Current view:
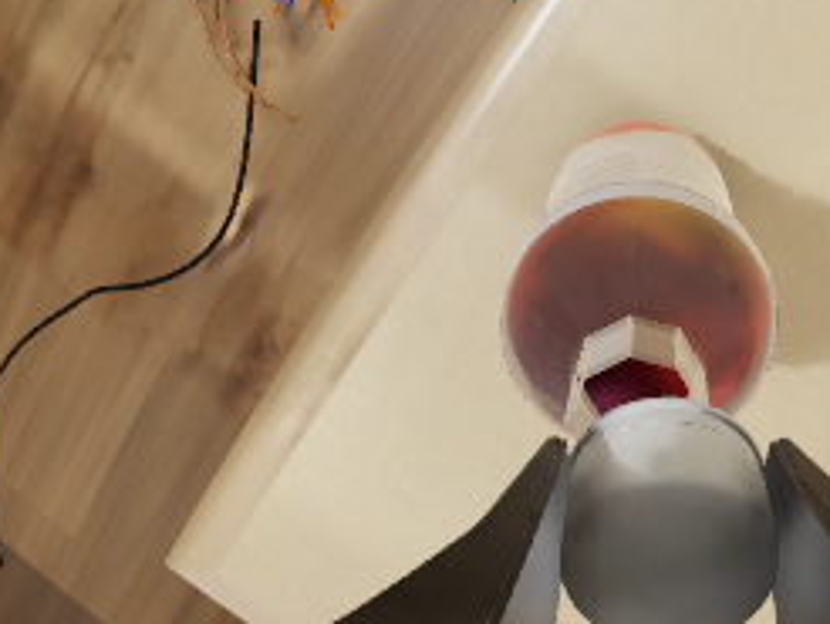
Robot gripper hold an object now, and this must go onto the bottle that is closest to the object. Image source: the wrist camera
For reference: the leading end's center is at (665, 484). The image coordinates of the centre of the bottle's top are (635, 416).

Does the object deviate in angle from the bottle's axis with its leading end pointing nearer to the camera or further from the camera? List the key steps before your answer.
Leading end at (665, 484)
20 mm back along its center line: (667, 557)
If it were straight, that would be at (666, 549)
The difference has a component of 8.5 px further from the camera
At about 5.91 px/mm, that's 8.5 / 5.91 = 1.4 mm
Its rear end leans asin(1.4 / 20) = 4° that way, so its leading end points nearer to the camera
Answer: Nearer
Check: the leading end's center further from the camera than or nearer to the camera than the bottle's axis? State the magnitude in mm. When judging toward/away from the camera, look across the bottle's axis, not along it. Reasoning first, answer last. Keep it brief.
Leading end at (665, 484), bottle at (635, 416)
Gap along the axis ≈ 21.9 mm
Pushed straight on, it lands at (663, 428)
Its miss has a component of 12.7 px further from the camera
Scale that way ≈ 5.04 px/mm
Offset = 12.7 / 5.04 = 2.5 mm
Answer: 2.5 mm further
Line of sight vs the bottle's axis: 24°
